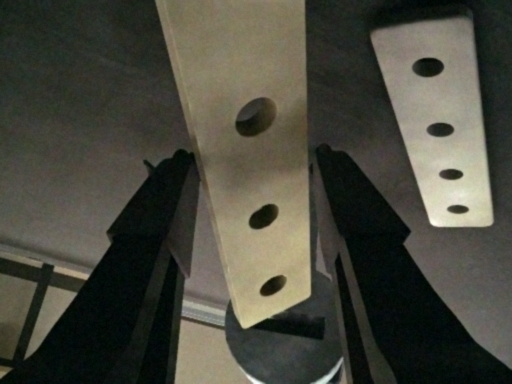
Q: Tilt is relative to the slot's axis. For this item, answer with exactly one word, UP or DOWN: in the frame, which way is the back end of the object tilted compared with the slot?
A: UP
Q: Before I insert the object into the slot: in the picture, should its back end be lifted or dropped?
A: Dropped
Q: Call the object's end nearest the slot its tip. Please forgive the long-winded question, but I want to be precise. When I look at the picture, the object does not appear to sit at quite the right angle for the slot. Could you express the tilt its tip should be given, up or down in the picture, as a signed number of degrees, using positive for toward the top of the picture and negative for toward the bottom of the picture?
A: +14.6°
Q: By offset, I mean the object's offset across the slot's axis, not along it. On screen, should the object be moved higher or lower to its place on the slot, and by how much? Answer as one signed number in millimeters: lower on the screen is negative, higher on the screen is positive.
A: +1 mm
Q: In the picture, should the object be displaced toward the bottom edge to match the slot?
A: No
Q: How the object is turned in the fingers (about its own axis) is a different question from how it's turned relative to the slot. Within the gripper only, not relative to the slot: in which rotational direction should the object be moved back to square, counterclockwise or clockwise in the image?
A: Clockwise
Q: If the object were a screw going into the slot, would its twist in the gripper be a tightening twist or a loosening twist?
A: It would be a loosening twist of 26.4 degrees.
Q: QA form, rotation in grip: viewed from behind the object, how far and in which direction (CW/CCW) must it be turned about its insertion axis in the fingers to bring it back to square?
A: 26.4° CW
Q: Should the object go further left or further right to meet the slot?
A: right
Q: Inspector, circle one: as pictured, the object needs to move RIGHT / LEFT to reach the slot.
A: Right
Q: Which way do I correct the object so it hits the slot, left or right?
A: right
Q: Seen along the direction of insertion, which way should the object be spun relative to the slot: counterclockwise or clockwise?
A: It should be spun clockwise.
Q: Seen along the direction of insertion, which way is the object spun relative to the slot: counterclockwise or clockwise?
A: It's spun counterclockwise.
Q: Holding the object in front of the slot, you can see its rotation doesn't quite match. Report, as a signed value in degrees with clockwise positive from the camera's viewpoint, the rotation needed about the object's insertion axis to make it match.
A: +38.9 degrees
